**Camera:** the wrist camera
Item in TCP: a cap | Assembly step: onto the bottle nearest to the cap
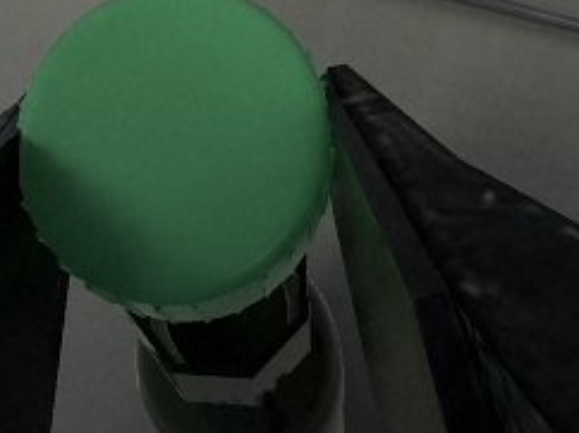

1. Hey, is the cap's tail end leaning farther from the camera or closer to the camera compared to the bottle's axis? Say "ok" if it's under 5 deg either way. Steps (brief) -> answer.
If it were straight, the cap would be seen about 28° from end-on
It's seen about 15° from end-on
Its tail end leans 28 - 15 = 13° closer to the camera, so its bottom points farther from the camera
Final answer: Closer
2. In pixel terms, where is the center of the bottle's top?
[217, 273]
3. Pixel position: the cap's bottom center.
[186, 162]
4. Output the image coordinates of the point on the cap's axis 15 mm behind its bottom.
[171, 129]
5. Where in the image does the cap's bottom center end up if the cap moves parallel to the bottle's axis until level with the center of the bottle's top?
[214, 272]
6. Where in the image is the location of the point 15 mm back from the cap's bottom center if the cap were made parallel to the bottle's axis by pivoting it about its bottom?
[169, 100]
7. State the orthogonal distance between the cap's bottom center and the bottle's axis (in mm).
0.4 mm
